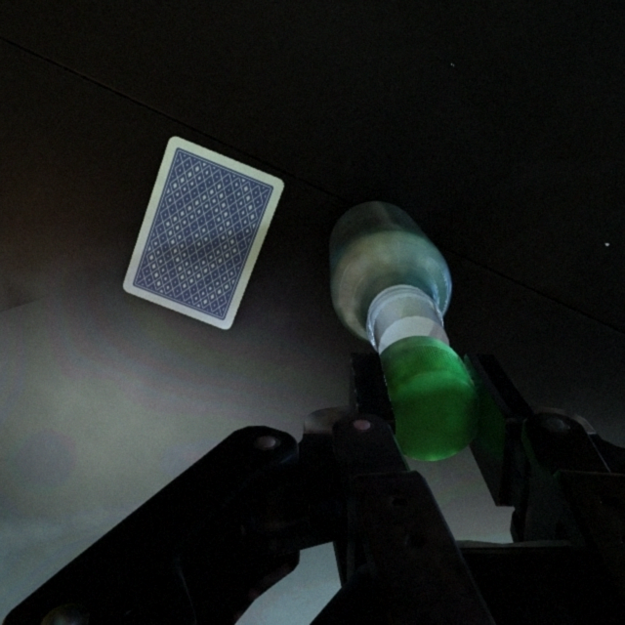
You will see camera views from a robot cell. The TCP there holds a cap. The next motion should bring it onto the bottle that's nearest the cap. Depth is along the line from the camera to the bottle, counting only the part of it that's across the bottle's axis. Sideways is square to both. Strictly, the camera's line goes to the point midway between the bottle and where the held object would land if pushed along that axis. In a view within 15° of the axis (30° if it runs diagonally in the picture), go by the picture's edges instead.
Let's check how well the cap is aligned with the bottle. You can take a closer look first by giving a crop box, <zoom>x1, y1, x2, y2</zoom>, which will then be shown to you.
<zoom>340, 270, 500, 430</zoom>
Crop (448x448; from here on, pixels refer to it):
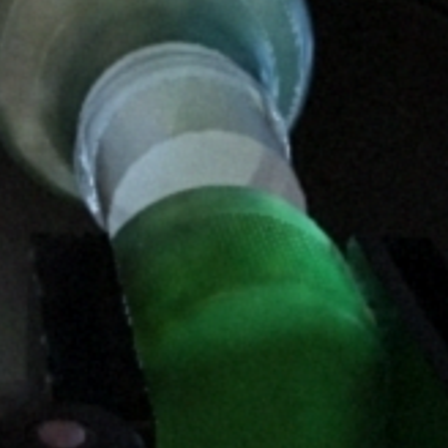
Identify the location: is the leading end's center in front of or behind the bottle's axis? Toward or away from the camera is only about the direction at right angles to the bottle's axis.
behind
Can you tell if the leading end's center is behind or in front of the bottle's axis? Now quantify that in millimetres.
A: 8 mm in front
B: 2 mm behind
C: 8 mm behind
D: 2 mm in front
B
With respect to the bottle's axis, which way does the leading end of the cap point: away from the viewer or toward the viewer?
toward
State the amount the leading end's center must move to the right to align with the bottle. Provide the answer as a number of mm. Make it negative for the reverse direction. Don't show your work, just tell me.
2
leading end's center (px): (214, 302)
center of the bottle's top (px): (206, 224)
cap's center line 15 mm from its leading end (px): (241, 374)
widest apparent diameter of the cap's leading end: 258 px
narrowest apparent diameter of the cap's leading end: 230 px
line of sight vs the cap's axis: 27 degrees
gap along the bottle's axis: 14 mm
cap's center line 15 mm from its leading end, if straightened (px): (236, 368)
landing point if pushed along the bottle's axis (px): (196, 250)
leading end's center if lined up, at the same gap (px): (225, 275)
